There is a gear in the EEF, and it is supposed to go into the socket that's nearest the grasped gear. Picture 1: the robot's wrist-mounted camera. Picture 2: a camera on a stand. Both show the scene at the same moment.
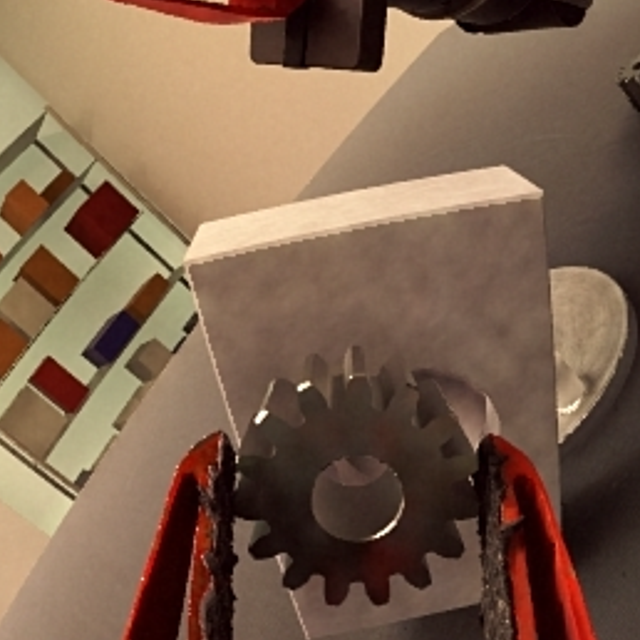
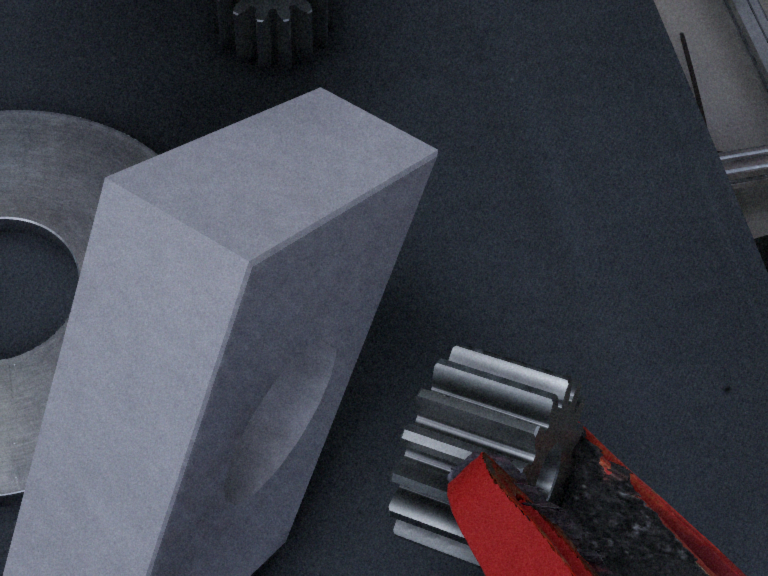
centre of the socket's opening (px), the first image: (417, 445)
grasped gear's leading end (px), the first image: (354, 450)
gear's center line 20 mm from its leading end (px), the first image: (356, 488)
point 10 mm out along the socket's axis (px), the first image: (424, 466)
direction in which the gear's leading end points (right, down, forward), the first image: [-0.11, -0.26, 0.96]
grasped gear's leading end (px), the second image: (434, 441)
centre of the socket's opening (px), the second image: (282, 420)
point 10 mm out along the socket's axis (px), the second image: (317, 442)
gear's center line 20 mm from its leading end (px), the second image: (524, 472)
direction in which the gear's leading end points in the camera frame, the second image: [-0.89, -0.27, 0.38]
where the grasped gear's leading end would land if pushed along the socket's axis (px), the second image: (282, 350)
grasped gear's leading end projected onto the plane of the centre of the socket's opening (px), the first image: (341, 365)

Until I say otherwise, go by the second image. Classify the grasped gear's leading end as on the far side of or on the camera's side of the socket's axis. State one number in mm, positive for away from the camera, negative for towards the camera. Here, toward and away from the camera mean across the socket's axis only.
-28.7

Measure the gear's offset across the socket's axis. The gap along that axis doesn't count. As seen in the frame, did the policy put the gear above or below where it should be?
Above

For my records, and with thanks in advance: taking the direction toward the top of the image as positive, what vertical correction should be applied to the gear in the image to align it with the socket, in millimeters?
-13.4 mm

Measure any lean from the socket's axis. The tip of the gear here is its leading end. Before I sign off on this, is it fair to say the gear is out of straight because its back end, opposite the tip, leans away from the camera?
No

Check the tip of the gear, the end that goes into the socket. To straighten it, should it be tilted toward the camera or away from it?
Toward the camera

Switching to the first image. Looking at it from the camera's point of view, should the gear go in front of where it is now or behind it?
behind

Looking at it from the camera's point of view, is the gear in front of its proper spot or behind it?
front
